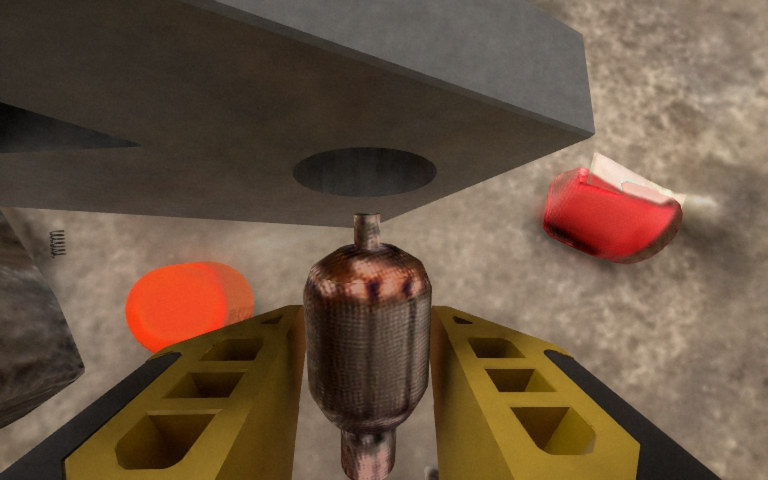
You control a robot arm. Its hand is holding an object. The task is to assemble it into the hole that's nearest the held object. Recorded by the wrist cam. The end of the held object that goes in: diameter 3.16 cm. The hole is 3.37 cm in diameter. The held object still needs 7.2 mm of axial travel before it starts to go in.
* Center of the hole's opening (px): x=365, y=177
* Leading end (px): x=366, y=213
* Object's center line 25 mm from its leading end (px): x=367, y=303
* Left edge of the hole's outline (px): x=294, y=178
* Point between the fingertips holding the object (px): x=368, y=314
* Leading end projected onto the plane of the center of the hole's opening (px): x=366, y=186
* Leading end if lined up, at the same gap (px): x=366, y=207

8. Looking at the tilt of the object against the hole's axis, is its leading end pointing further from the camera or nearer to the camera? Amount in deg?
20° nearer

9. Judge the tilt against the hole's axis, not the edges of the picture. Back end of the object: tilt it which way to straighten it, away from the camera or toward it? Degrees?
Toward the camera, 20°

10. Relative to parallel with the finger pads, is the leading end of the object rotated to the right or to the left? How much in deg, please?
1° left

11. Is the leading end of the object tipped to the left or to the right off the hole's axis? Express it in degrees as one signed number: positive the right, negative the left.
1

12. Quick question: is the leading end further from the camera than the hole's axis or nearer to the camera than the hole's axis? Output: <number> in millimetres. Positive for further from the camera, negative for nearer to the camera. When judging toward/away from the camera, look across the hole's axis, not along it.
7

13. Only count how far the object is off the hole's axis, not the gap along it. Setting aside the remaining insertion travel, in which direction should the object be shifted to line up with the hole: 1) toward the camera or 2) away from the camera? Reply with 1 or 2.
1
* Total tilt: 20°
